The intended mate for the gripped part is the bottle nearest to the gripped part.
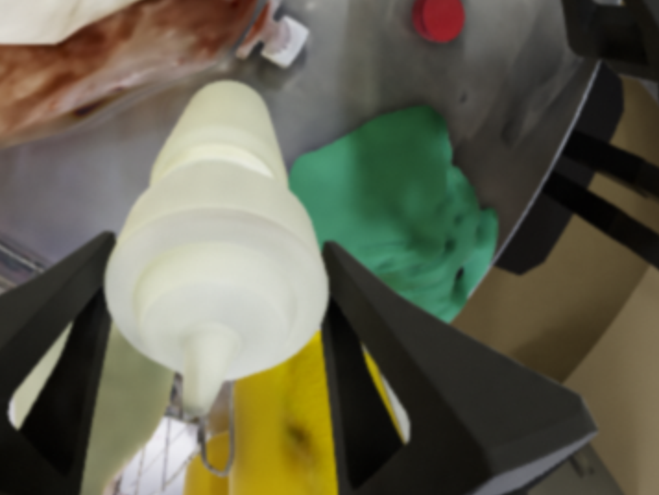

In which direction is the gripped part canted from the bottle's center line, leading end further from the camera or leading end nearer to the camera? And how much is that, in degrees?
0°
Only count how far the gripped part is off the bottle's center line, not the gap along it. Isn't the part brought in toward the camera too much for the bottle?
Yes
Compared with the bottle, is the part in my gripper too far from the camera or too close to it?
It's too close to the camera.
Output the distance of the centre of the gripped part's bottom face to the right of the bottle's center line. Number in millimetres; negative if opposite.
2.2
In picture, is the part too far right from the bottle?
Yes
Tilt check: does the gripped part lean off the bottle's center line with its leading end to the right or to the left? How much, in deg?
0°
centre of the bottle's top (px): [214, 223]
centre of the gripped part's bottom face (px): [218, 253]
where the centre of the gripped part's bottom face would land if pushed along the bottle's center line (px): [223, 205]
